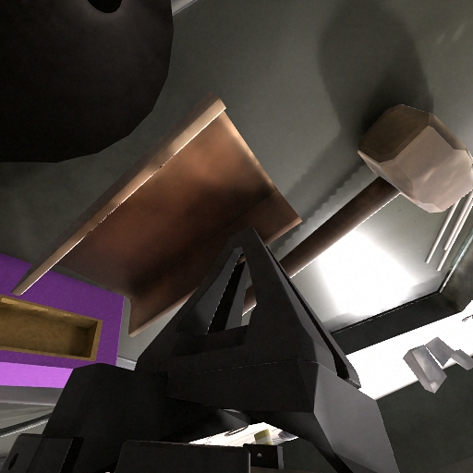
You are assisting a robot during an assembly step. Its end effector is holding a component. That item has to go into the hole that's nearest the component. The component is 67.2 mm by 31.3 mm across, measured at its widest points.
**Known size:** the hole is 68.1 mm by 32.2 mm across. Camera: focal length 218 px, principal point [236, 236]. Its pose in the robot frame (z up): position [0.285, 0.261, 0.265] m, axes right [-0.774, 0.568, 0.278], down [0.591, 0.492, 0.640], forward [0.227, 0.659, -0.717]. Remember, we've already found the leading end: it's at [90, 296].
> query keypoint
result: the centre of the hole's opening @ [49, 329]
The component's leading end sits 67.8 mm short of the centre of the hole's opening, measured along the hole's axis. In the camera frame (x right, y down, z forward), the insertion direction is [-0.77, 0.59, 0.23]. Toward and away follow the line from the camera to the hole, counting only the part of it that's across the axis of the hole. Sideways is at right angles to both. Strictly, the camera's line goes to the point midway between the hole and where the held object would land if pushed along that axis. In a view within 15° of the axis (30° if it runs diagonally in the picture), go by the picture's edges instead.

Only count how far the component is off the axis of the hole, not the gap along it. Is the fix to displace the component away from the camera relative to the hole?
Yes
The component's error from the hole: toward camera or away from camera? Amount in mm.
Toward camera, 17 mm.
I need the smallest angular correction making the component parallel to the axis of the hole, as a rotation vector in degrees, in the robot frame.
[0, -1, 1]
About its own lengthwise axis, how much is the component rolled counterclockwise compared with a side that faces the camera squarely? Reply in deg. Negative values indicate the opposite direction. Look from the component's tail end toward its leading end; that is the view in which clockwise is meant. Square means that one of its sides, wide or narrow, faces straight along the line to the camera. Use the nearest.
24
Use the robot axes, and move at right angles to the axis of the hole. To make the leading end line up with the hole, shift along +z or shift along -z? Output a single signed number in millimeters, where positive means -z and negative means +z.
15
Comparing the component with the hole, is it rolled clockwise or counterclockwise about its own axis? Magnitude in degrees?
6 degrees clockwise
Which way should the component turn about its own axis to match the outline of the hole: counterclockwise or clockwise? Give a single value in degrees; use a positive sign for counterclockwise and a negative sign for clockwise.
6
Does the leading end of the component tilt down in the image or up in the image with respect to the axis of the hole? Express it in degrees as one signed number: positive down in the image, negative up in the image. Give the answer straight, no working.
-1
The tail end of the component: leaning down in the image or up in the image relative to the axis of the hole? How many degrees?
1 degree down
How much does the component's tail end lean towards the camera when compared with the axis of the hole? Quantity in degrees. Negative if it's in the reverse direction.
1
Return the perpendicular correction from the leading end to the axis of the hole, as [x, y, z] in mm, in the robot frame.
[0.0, 7.7, -15.3]
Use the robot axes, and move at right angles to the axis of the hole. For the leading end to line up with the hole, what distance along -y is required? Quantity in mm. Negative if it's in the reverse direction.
-8
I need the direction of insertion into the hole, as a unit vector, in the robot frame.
[1.00, 0.00, 0.00]
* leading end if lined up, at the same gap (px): [106, 281]
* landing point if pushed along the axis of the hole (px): [28, 348]
